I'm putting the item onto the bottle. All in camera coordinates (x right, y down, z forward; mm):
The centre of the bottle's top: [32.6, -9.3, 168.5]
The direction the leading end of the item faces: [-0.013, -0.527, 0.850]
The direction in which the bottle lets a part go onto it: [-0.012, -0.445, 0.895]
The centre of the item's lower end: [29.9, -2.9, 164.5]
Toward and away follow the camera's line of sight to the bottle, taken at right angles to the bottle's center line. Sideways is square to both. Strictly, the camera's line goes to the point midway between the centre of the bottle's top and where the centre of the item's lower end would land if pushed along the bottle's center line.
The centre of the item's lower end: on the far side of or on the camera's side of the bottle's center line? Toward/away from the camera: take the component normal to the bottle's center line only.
Far side
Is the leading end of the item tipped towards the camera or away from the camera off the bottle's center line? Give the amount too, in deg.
5° towards
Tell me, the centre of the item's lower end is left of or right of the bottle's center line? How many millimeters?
4 mm left
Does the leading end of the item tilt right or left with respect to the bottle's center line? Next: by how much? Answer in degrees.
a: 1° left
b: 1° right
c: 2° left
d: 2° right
d
